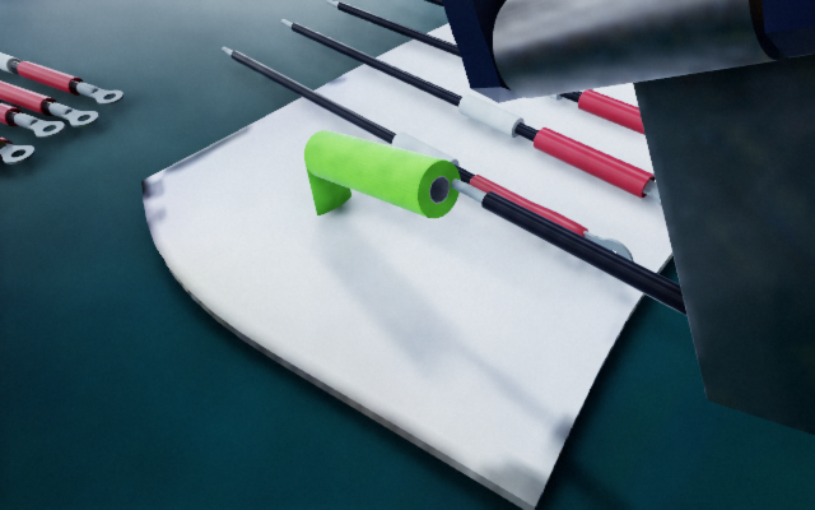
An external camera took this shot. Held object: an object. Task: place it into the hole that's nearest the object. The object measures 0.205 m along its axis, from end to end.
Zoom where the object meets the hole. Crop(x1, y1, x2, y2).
crop(420, 120, 570, 270)
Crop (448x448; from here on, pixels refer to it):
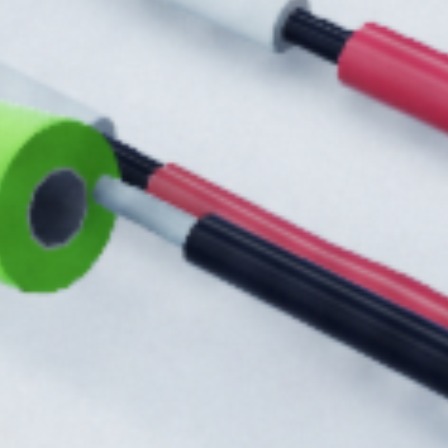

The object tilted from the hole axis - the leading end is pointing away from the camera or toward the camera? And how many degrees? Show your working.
If it were straight, the object would be seen about 48° from end-on
It's seen about 54° from end-on
Its rear end leans 54 - 48 = 6° away from the camera, so its leading end points toward the camera
Answer: toward, 6 degrees

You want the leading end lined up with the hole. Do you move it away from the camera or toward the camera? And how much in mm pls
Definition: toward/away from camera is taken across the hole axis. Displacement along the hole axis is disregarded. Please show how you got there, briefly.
Leading end at (102, 188), hole at (58, 208)
Gap along the axis ≈ 0.5 mm
Pushed straight in, it lands at (97, 187)
Its miss has a component of 31.6 px away from the camera
Scale that way ≈ 8.97 px/mm
Offset = 31.6 / 8.97 = 3.5 mm
Answer: toward, 3.5 mm

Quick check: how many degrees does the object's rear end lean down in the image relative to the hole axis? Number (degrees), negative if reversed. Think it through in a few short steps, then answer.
Leading end at (102, 188)
20 mm back along its center line: (311, 295)
If it were straight, that would be at (312, 250)
The difference has a component of 43.7 px down in the image
At about 14.75 px/mm, that's 43.7 / 14.75 = 3.0 mm
Its rear end leans asin(3.0 / 20) = 9° that way, so its leading end points up in the image
Answer: 9

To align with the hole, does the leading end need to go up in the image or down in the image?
down
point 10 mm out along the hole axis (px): (155, 239)
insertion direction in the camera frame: [-0.65, -0.30, 0.70]
